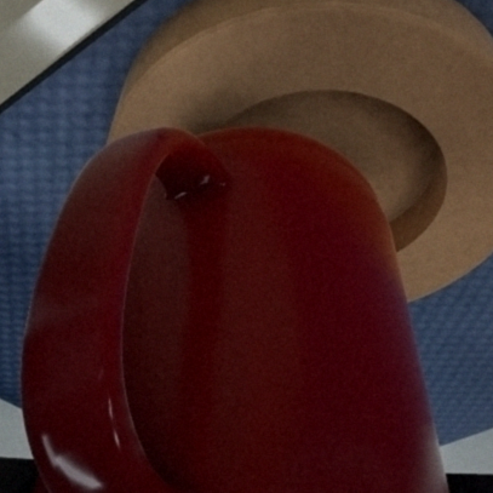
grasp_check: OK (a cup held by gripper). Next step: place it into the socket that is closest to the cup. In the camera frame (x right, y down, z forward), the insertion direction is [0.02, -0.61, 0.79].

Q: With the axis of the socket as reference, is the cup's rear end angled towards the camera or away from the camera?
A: Towards
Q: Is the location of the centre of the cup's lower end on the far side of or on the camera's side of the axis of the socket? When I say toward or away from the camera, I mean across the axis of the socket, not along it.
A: Camera's side
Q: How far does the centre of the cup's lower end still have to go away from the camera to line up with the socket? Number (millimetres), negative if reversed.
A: 7.3
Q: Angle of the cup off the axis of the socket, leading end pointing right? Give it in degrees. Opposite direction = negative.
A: 0
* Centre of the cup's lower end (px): [254, 221]
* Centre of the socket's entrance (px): [318, 192]
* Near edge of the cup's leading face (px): [248, 123]
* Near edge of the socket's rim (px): [320, 89]
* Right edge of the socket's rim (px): [446, 189]
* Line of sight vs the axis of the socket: 45°
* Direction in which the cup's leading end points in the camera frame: [0.02, -0.59, 0.81]
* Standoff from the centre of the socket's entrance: 17.2 mm
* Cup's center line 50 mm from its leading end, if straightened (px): [248, 419]
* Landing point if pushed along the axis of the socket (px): [255, 173]
